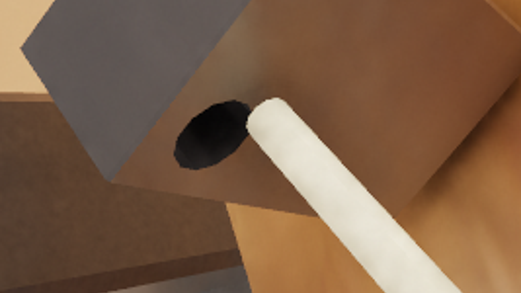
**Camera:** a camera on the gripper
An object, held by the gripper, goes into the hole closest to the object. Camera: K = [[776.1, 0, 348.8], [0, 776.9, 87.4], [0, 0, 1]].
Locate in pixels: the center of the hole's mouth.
(214, 135)
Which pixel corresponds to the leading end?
(266, 116)
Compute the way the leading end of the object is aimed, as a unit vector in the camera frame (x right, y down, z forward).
[-0.60, -0.59, 0.54]
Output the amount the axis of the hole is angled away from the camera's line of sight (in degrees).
54.5°
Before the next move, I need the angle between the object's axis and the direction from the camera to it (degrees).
54.9°
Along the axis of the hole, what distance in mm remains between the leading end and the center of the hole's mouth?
2.4 mm
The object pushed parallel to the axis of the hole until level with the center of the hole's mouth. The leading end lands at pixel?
(253, 102)
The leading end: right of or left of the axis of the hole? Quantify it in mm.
right, 5.2 mm
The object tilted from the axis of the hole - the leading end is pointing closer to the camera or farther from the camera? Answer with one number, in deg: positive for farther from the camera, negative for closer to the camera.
0.9
